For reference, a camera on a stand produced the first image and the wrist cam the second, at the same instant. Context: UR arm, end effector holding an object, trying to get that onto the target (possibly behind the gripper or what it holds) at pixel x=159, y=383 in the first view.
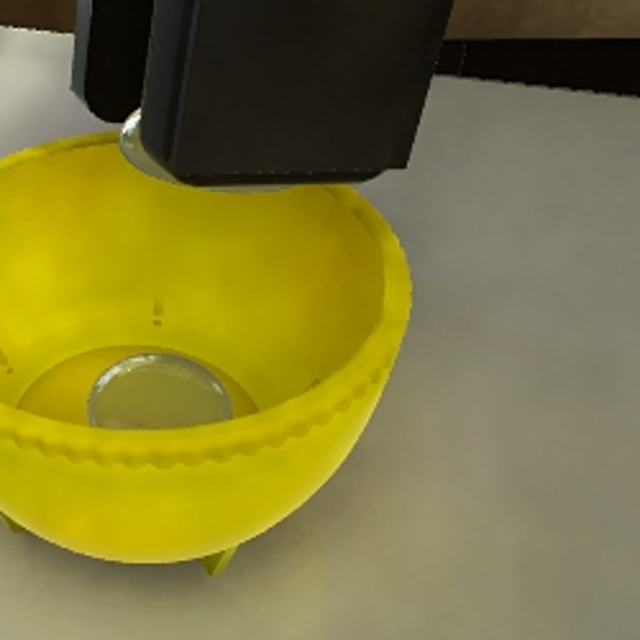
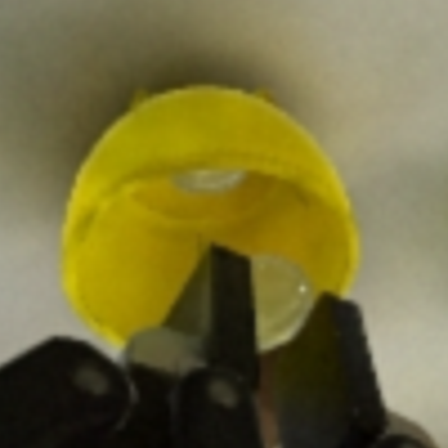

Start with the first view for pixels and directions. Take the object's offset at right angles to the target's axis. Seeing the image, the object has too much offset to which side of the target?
The right
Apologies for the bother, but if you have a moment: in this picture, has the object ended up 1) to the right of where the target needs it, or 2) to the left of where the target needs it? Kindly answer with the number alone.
1
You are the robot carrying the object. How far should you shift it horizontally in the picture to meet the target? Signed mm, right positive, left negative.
-5.1 mm
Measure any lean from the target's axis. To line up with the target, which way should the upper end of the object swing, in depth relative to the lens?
Toward the lens
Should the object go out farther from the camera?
Yes
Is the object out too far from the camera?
No
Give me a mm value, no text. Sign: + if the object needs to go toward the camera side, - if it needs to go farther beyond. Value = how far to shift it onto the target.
-3.3
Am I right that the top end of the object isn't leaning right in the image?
No
